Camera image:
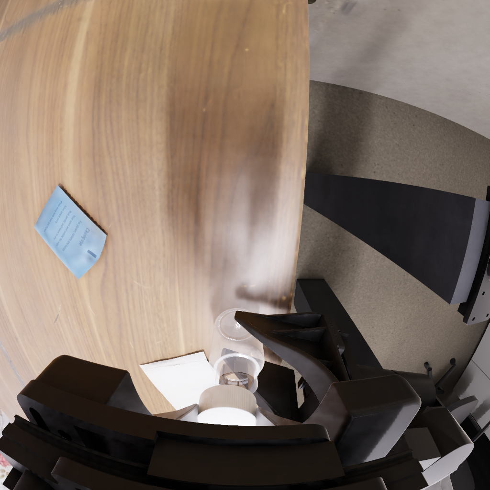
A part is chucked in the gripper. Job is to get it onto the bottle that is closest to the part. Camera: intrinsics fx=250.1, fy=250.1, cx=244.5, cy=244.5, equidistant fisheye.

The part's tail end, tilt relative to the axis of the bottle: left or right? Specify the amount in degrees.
0°
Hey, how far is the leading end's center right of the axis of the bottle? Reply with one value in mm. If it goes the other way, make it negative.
-5.4
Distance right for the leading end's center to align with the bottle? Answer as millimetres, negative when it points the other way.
5.4
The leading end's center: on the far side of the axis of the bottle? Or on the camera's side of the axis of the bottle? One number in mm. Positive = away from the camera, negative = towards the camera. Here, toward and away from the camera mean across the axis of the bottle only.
-9.1
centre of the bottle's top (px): (236, 383)
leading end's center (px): (227, 401)
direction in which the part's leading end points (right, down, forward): [-0.01, -0.29, 0.96]
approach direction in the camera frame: [-0.01, -0.30, 0.95]
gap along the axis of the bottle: 25.2 mm
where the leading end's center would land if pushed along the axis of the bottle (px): (229, 375)
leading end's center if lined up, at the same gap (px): (235, 409)
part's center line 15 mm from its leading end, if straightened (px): (226, 420)
